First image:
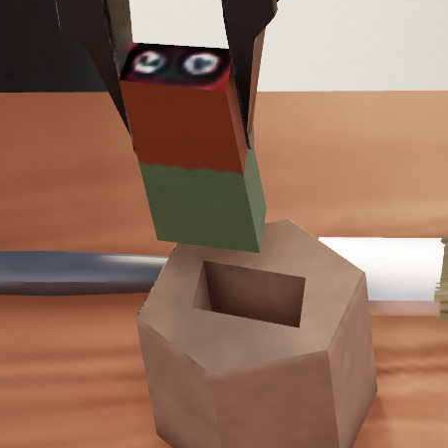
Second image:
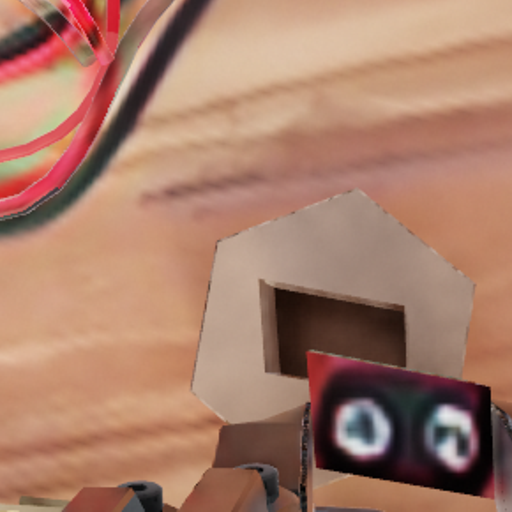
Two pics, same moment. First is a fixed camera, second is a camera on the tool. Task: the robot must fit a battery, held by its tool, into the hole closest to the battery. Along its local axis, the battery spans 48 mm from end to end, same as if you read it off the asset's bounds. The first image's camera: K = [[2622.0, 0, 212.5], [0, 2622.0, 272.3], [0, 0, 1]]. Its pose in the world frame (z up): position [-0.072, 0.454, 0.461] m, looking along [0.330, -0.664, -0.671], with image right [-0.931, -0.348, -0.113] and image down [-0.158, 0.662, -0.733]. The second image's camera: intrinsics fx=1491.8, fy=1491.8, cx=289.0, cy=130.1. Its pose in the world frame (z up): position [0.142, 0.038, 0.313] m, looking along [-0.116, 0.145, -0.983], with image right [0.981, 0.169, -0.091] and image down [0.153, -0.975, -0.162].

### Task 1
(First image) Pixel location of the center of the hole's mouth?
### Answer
[250, 293]

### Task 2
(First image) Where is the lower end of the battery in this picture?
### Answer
[213, 225]

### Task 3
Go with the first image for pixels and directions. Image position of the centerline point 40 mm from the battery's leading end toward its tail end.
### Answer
[184, 91]

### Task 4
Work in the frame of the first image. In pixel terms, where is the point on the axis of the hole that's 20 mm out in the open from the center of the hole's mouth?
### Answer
[241, 230]

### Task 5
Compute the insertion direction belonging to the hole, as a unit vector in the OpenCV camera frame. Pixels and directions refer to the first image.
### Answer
[0.11, 0.73, 0.67]

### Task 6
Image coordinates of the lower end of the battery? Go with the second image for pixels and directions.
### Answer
[387, 410]

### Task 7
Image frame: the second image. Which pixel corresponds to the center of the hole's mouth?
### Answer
[332, 337]

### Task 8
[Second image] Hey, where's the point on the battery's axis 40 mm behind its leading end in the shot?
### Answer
[398, 423]

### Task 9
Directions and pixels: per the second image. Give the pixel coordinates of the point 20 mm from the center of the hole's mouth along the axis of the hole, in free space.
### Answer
[324, 334]

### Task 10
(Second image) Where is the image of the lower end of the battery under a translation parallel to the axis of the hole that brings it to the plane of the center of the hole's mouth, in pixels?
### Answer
[389, 408]

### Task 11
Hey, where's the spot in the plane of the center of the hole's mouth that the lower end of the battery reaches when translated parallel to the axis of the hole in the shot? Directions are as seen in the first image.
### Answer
[218, 255]

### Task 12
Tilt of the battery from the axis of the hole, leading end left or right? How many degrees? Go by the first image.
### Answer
Right, 3.1°

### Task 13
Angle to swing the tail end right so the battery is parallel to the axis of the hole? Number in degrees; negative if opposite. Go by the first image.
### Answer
3.1

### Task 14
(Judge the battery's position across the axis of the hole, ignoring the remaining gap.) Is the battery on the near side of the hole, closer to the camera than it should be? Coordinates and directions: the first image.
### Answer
No

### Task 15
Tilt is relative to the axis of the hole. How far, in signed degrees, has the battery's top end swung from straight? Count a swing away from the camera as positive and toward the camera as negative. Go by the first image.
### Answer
+2.5°

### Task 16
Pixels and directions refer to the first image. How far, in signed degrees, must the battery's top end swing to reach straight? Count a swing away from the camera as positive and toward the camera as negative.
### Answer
-2.5°

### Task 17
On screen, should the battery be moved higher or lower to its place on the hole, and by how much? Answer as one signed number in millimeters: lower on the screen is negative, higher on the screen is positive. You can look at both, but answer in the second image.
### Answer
+13 mm

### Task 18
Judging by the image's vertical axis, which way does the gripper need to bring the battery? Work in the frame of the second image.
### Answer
Up
